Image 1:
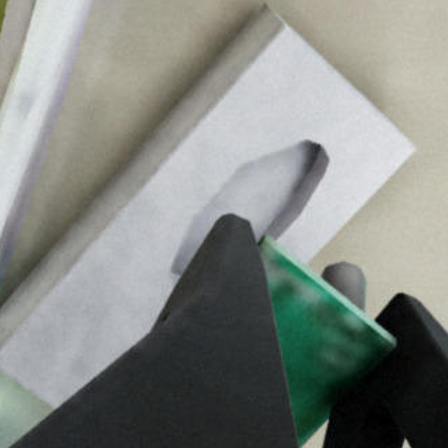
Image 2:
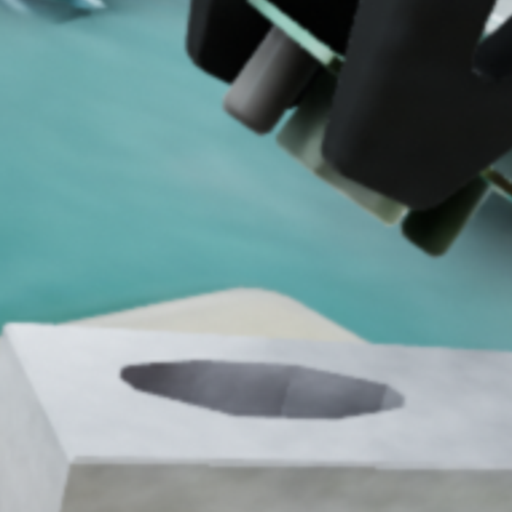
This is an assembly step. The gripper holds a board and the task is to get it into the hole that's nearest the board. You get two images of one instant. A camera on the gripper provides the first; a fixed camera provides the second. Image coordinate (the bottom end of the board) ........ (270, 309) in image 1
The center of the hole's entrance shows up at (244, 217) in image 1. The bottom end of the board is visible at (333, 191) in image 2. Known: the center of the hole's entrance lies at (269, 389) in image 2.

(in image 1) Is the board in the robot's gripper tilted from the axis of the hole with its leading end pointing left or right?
Right
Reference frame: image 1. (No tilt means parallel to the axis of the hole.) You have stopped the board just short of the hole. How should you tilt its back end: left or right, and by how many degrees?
Right, 17°
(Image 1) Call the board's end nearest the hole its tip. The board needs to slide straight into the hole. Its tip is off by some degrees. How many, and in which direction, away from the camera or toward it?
21 degrees, toward the camera.
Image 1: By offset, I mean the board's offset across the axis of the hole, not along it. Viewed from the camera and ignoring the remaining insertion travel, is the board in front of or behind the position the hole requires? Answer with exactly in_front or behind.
behind
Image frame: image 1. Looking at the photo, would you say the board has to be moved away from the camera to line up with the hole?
No
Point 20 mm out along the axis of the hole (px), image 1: (262, 267)
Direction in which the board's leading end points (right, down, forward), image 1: [0.08, -0.76, 0.65]
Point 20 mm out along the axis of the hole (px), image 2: (315, 215)
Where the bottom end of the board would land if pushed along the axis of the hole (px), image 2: (285, 370)
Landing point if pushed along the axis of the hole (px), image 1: (251, 252)
